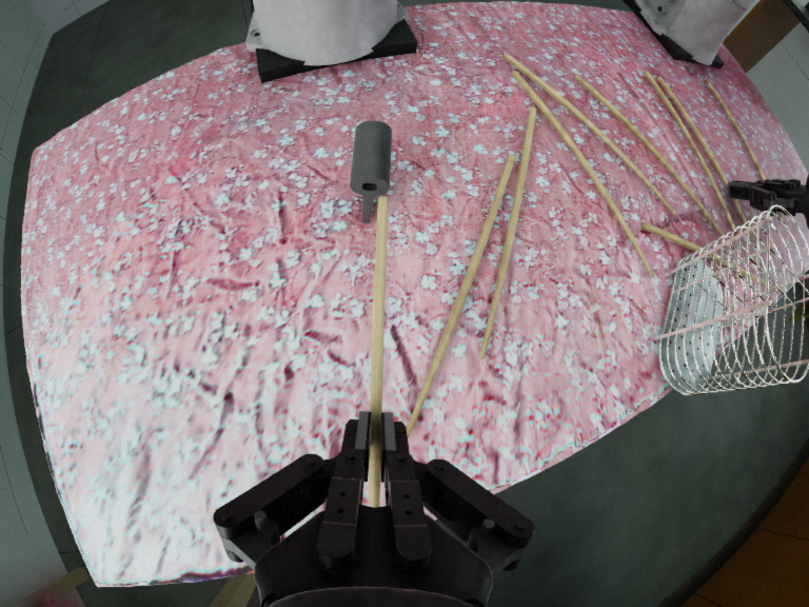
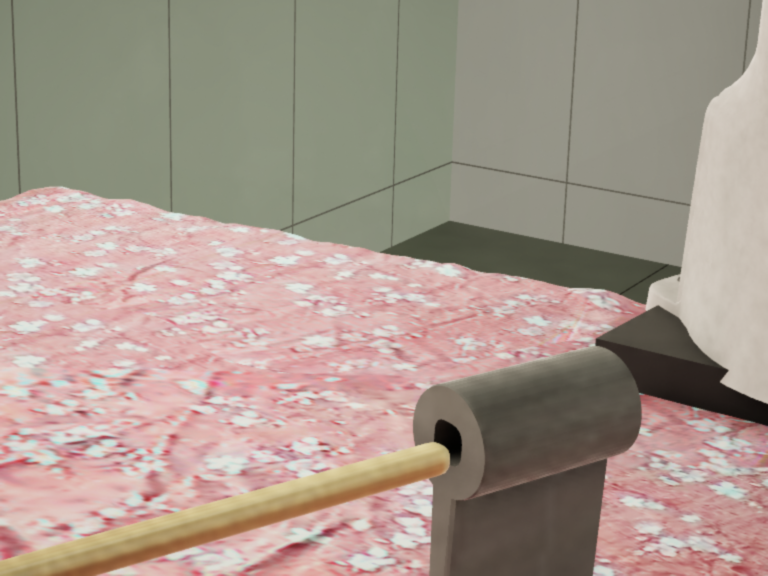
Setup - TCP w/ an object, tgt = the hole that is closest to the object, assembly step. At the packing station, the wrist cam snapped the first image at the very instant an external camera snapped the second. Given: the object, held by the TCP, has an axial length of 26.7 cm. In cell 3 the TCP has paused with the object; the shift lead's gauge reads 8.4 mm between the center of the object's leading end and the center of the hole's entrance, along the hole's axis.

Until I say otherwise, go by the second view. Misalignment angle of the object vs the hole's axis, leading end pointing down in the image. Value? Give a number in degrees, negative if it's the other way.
0
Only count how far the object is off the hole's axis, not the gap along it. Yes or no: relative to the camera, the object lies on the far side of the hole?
No
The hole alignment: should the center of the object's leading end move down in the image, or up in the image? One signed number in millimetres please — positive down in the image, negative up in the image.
-2.6
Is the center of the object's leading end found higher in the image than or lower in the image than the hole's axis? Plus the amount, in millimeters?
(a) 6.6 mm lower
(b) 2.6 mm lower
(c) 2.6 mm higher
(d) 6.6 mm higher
b
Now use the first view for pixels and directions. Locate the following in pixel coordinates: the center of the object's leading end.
(383, 196)
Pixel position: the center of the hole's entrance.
(369, 187)
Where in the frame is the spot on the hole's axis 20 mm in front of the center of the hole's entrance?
(367, 213)
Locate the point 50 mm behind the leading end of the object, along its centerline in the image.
(380, 268)
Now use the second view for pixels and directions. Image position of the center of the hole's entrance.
(447, 442)
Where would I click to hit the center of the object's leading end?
(445, 455)
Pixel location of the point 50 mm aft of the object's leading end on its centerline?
(251, 510)
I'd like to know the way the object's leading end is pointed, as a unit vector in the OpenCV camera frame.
[0.81, -0.17, 0.56]
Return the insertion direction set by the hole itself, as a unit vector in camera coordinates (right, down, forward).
[0.81, -0.16, 0.56]
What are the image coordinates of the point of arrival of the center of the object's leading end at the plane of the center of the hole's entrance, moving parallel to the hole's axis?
(474, 447)
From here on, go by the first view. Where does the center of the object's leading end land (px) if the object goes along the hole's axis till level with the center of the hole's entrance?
(384, 185)
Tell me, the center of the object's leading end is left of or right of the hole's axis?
Right
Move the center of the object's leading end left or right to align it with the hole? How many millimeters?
Left, 9.6 mm
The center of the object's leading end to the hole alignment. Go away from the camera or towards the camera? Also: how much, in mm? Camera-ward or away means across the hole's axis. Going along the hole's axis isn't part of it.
Away, 2.4 mm
